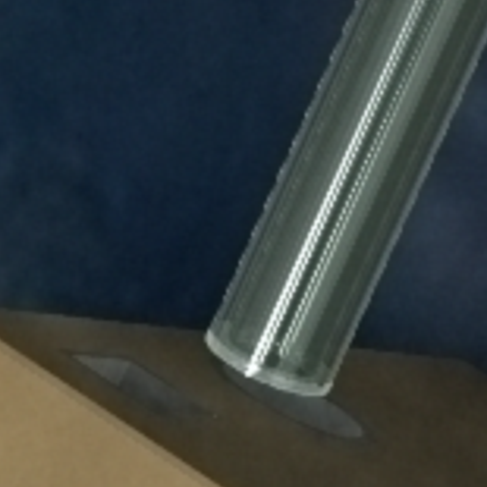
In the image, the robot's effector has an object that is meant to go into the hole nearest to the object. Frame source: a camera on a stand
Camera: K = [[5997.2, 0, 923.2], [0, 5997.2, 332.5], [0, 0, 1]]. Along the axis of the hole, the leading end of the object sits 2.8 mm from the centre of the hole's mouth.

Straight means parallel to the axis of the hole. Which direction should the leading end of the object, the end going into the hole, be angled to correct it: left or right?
left

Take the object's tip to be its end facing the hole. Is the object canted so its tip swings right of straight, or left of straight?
Right

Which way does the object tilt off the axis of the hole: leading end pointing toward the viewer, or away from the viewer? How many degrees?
Away, 4°

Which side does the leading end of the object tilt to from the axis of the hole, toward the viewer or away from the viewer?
Away

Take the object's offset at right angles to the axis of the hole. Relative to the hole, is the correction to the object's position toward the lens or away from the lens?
Away from the lens

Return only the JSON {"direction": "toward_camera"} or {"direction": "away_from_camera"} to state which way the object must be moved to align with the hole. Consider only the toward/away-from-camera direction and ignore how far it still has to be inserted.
{"direction": "away_from_camera"}
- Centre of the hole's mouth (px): [293, 399]
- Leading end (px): [267, 364]
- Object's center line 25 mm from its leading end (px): [404, 60]
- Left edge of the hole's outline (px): [223, 364]
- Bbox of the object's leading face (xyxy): [206, 332, 328, 396]
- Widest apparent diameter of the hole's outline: 155 px
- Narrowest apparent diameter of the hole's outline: 32 px
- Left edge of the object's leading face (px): [206, 336]
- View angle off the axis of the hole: 78°
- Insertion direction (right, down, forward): [-0.46, 0.87, 0.15]
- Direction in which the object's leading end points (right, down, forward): [-0.42, 0.88, 0.23]
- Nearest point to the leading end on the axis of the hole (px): [309, 366]
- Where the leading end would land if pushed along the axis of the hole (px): [250, 397]
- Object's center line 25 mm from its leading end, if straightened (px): [421, 63]
